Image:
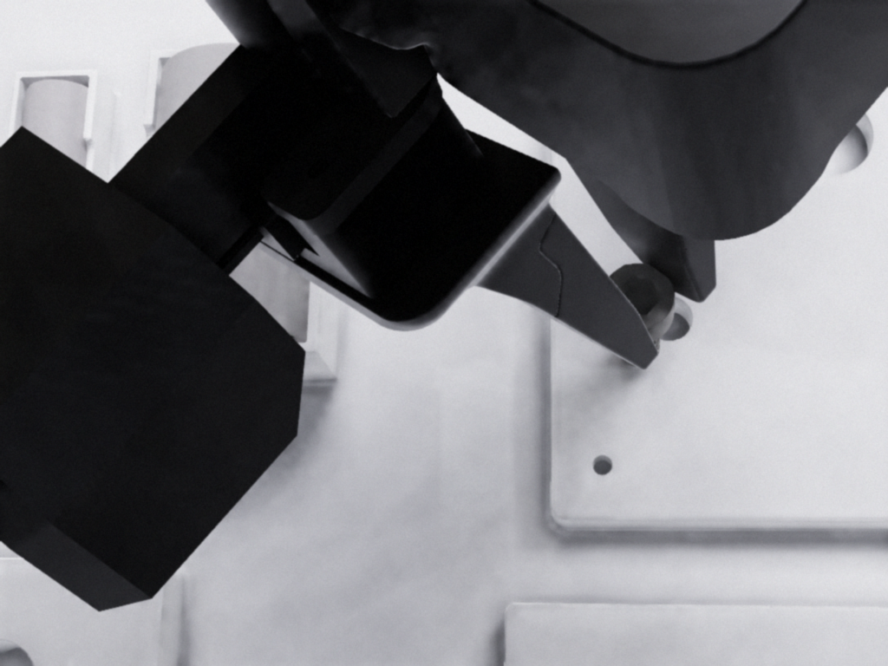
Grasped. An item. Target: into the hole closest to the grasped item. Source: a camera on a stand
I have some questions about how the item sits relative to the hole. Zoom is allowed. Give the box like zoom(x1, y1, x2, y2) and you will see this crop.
zoom(540, 270, 720, 450)
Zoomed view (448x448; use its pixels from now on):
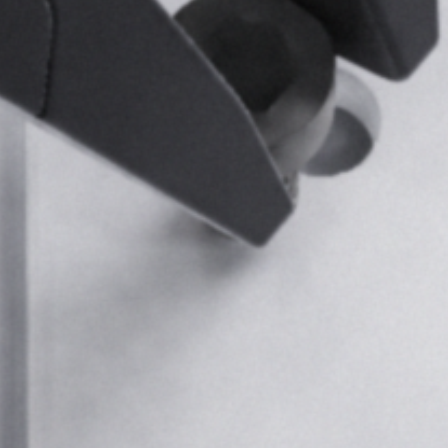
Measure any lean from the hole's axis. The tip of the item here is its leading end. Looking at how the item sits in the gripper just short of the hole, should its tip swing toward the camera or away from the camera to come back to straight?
Its tip should swing 2° away from the camera.
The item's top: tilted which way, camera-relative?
Away from the camera.
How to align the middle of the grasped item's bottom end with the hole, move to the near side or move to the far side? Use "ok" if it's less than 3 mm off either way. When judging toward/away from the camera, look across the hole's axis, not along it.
far side
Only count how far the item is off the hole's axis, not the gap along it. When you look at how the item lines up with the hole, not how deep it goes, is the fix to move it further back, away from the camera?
Yes
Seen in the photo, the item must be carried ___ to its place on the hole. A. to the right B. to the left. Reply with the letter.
A
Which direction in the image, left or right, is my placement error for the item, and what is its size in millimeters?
Left, 5.6 mm
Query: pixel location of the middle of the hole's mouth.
(321, 121)
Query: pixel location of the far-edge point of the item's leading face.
(248, 143)
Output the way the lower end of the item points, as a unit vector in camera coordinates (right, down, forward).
[0.13, 0.33, 0.94]
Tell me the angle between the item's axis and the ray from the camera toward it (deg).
18°
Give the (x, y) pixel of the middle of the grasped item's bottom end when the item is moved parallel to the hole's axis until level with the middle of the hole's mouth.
(245, 201)
